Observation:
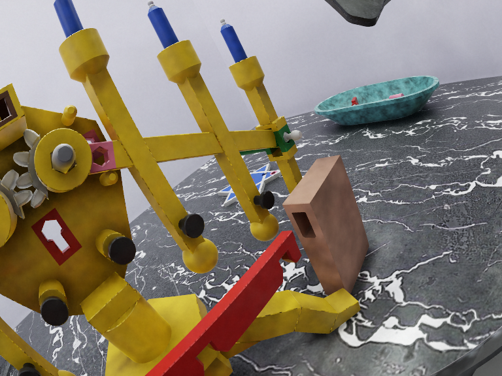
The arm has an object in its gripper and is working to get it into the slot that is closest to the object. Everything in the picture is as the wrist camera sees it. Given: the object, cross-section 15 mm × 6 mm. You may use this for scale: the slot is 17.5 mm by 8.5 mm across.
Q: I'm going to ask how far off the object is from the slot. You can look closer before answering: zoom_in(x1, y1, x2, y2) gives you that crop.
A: zoom_in(160, 180, 350, 370)
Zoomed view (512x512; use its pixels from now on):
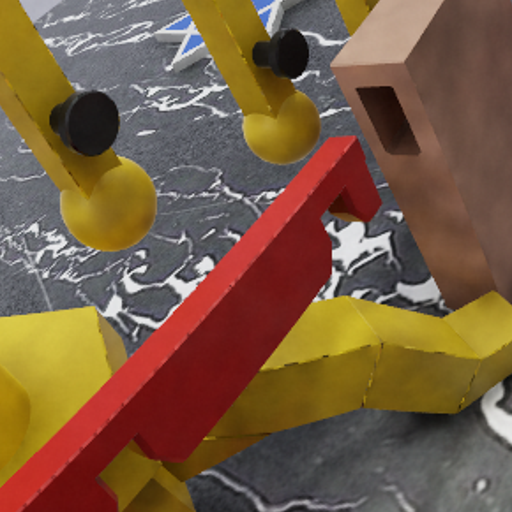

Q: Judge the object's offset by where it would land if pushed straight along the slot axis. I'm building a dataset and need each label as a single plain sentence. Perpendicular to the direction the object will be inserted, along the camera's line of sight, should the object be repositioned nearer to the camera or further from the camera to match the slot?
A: It should be repositioned further from the camera.

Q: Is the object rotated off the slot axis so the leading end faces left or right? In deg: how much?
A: right, 3 degrees

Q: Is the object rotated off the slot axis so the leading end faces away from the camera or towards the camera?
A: away

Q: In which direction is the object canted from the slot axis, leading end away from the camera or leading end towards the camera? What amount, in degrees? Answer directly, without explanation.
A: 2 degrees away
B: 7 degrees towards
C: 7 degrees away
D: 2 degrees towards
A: C
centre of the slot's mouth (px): [389, 122]
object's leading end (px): [358, 170]
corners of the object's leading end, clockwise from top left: [328, 136], [357, 134], [386, 204], [358, 203]
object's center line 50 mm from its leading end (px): [181, 386]
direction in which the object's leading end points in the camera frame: [0.56, -0.45, 0.69]
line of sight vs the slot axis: 50 degrees
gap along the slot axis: 16.0 mm
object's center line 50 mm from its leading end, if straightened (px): [190, 407]
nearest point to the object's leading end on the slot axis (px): [351, 180]
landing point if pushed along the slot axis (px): [396, 111]
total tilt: 7 degrees
